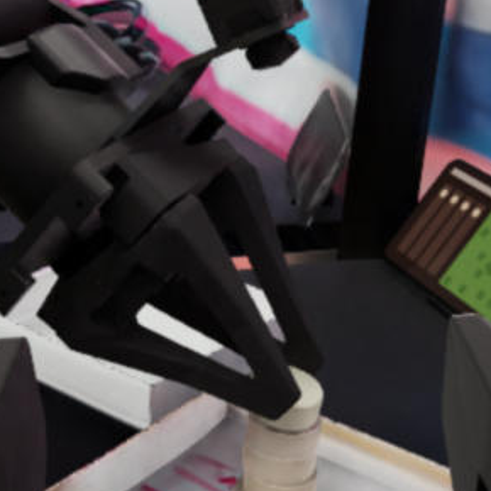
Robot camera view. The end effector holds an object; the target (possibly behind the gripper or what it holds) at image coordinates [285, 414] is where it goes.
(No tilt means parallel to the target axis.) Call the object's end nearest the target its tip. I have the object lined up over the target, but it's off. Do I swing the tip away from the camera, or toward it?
Toward the camera.
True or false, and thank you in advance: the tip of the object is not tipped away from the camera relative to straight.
False
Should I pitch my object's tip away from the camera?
No.
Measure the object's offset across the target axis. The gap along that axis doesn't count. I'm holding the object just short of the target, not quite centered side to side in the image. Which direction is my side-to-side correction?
Rightward.
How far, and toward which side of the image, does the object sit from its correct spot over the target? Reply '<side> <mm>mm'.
left 2.0mm
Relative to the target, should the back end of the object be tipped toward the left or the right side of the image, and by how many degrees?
Toward the left side, 9 degrees
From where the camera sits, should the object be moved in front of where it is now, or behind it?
behind
